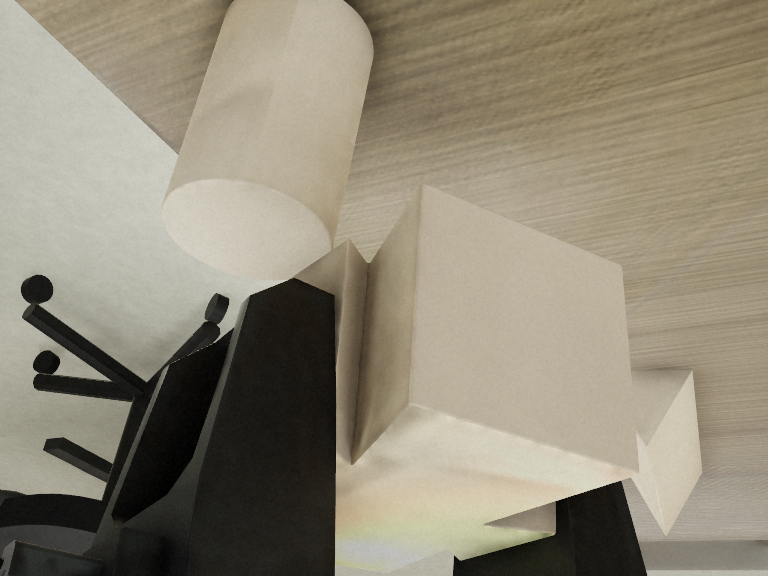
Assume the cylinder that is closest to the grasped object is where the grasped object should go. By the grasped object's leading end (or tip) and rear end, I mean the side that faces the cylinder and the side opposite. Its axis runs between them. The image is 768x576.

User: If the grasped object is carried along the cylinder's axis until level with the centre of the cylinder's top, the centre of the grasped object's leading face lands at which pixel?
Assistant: (425, 239)

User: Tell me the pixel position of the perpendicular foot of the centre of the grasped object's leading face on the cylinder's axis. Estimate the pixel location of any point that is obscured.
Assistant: (224, 315)

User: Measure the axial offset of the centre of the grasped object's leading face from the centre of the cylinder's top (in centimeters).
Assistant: 1.58

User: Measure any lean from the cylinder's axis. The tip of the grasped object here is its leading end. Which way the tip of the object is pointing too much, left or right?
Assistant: It points too much to the left.

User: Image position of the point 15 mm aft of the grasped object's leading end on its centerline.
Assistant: (407, 414)

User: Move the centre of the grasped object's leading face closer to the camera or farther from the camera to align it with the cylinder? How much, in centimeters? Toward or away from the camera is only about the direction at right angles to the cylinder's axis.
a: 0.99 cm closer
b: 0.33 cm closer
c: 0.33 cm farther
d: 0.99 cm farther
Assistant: d

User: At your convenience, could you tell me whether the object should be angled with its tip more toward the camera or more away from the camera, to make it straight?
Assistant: Toward

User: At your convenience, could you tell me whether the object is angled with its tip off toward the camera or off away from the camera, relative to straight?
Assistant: Away

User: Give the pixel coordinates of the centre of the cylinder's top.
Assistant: (246, 234)

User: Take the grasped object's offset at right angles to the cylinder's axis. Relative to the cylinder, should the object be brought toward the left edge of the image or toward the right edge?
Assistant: It should be brought toward the left edge.

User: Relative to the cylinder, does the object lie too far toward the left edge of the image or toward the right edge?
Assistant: It lies too far toward the right edge.

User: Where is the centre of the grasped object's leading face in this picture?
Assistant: (412, 324)

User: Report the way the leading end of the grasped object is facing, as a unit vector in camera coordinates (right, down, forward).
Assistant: [0.06, -0.85, 0.53]
